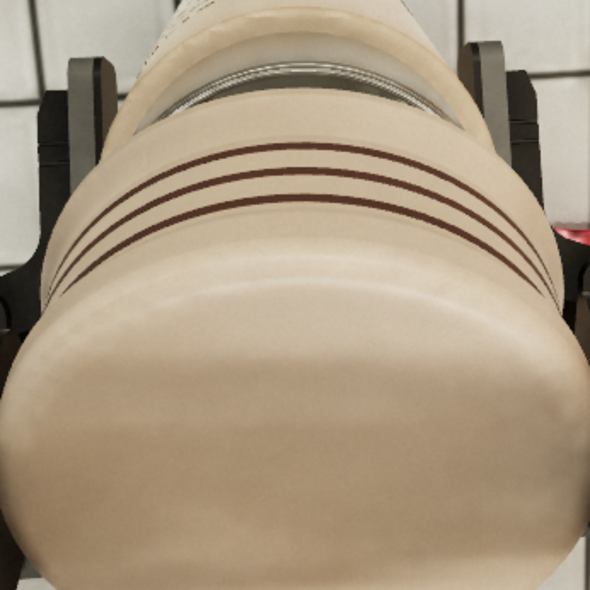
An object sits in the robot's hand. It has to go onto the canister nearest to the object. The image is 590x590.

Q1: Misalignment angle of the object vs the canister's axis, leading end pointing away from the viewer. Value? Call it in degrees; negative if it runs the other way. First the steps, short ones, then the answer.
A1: Leading end at (305, 306)
30 mm back along its center line: (303, 497)
If it were straight, that would be at (312, 420)
The difference has a component of 83.6 px away from the viewer
At about 8.7 px/mm, that's 83.6 / 8.7 = 9.6 mm
Its back end leans asin(9.6 / 30) = 19° that way, so its leading end points toward the viewer
Final answer: -19
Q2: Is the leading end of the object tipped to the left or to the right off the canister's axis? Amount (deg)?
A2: Right, 3°
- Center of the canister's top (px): (304, 265)
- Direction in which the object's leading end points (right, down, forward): [-0.05, -0.55, 0.83]
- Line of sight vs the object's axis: 41°
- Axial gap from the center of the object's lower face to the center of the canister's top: 13.2 mm
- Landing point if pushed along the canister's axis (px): (303, 268)
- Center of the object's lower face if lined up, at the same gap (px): (306, 302)
